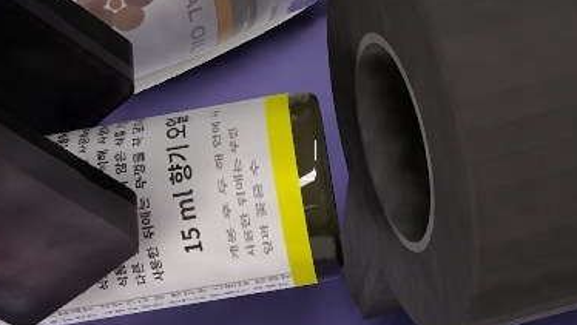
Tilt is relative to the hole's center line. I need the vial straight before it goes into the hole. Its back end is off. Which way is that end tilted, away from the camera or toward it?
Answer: Away from the camera.

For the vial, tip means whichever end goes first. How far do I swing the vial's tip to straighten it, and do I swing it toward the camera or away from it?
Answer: 14.1°, away from the camera

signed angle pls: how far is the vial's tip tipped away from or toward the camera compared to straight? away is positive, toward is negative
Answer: -14.1°

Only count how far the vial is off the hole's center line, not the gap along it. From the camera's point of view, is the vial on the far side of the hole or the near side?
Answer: The far side

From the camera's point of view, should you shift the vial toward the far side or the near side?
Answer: The near side

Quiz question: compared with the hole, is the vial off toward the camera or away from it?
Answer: Away from it

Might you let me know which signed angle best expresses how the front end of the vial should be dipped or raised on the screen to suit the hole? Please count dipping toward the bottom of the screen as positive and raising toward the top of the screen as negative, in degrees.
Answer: -4.5°

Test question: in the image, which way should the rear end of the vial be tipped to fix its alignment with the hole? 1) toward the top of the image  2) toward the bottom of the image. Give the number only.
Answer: 2

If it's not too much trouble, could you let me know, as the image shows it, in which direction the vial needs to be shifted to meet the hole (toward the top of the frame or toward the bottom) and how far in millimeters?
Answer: Toward the top of the frame, 3.0 mm
